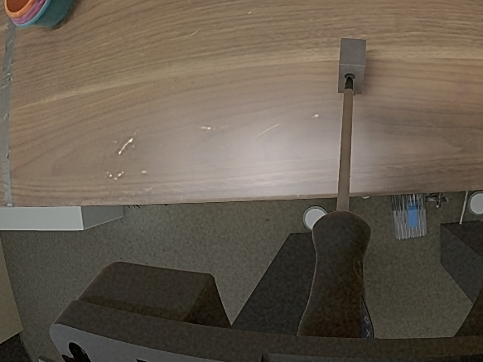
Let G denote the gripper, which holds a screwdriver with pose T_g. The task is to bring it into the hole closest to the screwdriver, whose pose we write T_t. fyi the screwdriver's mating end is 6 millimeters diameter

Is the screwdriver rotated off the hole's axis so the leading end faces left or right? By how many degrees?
0.2 degrees left
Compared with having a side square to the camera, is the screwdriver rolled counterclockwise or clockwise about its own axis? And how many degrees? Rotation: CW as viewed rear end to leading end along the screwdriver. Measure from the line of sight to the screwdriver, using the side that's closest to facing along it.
Hard to tell from this view: probably between 18.0 degrees clockwise and 24.0 degrees counterclockwise. A closer look or another angle would help.
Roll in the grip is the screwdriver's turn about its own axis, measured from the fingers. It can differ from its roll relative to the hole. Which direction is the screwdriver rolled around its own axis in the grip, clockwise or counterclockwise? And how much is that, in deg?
Can't tell exactly from this view: probably between 24.0 degrees clockwise and 19.0 degrees counterclockwise. A closer look or another angle would help.
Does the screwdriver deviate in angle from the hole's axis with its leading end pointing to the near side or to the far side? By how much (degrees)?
9.8 degrees to the far side
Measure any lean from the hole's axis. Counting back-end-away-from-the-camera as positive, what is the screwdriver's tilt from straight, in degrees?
-9.8 degrees
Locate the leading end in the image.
(349, 77)
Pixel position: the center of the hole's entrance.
(349, 76)
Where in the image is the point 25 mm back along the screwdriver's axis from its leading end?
(347, 104)
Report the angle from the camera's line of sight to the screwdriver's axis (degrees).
42.0
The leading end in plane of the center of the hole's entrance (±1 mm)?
Yes
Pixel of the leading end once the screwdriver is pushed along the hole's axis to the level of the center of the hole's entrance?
(349, 77)
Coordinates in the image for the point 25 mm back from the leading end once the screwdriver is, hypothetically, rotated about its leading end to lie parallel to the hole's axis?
(347, 108)
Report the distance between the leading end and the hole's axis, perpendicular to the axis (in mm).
0.6
